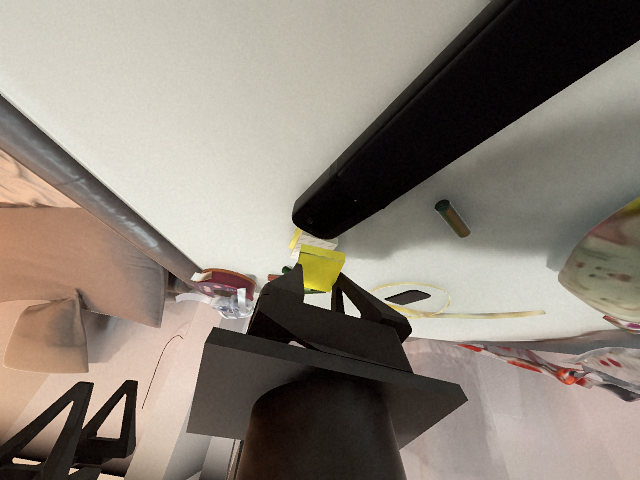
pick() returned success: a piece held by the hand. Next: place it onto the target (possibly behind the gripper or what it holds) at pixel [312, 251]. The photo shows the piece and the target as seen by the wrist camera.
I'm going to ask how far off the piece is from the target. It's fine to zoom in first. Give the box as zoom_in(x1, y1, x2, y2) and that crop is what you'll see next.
zoom_in(280, 170, 420, 310)
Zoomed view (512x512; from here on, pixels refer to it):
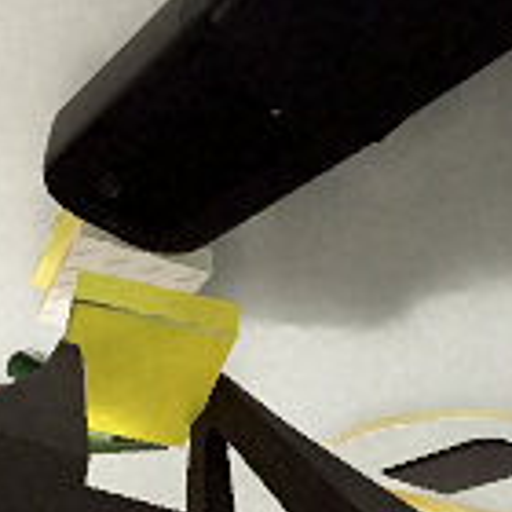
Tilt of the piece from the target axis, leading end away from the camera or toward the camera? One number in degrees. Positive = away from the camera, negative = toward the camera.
11
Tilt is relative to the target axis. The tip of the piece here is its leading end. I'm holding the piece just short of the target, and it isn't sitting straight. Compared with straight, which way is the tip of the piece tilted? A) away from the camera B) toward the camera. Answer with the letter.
A
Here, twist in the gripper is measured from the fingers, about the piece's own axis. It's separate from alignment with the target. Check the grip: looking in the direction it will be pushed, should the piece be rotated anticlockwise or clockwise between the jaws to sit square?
It should be rotated clockwise between the jaws.
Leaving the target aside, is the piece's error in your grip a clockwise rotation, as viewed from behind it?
No
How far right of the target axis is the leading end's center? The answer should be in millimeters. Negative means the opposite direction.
7.2
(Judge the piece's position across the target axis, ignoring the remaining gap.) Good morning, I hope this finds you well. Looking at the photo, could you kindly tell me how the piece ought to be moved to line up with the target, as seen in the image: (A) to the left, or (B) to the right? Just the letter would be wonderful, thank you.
A
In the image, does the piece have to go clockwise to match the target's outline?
Yes.
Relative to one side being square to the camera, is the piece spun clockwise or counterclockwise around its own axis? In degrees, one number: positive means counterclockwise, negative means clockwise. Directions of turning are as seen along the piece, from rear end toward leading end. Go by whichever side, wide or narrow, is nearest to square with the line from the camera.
-7
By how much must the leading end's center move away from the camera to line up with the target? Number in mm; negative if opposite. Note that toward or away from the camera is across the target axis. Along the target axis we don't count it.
21.6
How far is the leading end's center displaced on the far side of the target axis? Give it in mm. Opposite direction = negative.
-21.6
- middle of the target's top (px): (117, 298)
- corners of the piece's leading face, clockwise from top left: (78, 267), (239, 303), (185, 420), (52, 393)
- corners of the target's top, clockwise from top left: (80, 234), (210, 272), (146, 349), (37, 320)
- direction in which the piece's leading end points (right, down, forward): [0.10, -0.69, 0.71]
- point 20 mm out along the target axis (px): (107, 362)
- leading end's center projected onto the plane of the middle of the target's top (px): (149, 260)
